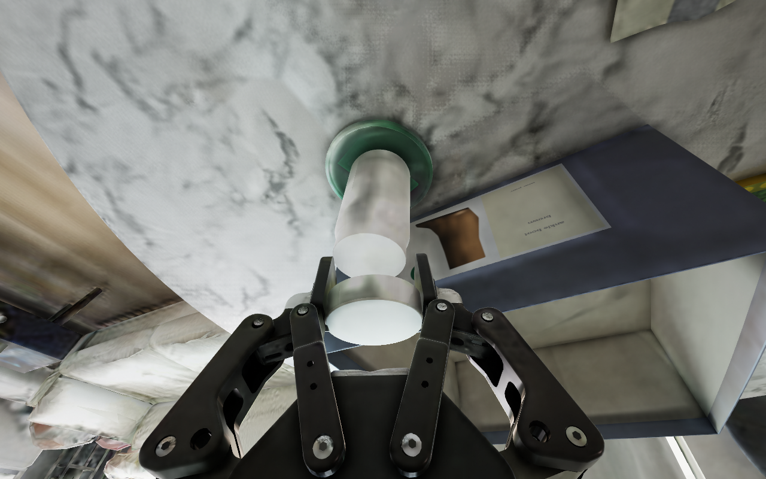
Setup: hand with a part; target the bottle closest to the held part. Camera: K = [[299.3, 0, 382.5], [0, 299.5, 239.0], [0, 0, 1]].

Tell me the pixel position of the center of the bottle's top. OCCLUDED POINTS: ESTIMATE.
(369, 259)
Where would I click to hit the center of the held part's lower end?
(374, 301)
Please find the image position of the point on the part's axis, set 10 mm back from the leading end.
(374, 319)
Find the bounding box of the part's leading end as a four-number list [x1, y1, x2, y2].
[326, 274, 420, 324]
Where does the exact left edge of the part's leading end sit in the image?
(326, 300)
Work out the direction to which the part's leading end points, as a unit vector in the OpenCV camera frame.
[-0.02, -0.73, 0.68]
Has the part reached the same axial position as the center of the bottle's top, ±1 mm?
no
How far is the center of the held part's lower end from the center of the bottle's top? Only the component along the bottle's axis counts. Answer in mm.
27.7 mm
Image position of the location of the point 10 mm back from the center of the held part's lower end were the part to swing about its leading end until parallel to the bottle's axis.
(372, 318)
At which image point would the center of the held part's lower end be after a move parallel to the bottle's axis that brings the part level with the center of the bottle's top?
(378, 262)
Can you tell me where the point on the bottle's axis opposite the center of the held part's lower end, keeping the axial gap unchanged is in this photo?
(363, 299)
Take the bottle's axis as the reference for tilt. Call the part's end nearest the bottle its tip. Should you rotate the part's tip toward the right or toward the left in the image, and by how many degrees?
Toward the right, 5.5°
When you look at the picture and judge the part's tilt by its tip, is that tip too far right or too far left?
The tip is too far left.
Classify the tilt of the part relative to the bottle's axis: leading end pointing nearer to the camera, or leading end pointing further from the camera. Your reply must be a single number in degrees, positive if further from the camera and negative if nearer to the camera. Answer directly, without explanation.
-1.8
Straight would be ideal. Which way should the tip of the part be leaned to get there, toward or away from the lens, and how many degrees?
Away from the lens, 1.8°
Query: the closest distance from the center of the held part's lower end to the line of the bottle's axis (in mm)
5.8
